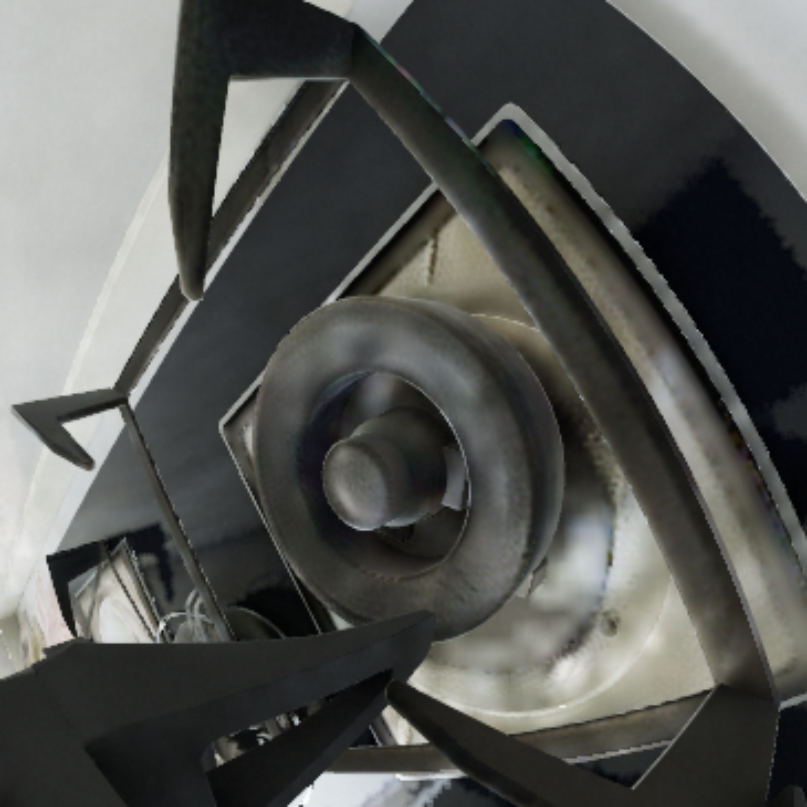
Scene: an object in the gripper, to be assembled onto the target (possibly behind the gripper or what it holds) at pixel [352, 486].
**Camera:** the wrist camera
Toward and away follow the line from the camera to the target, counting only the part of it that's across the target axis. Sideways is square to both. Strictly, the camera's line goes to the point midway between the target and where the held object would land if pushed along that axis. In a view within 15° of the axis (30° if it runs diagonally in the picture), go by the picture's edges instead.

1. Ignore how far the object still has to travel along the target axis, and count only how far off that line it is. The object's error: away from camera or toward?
Away from the camera.
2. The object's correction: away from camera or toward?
Toward the camera.
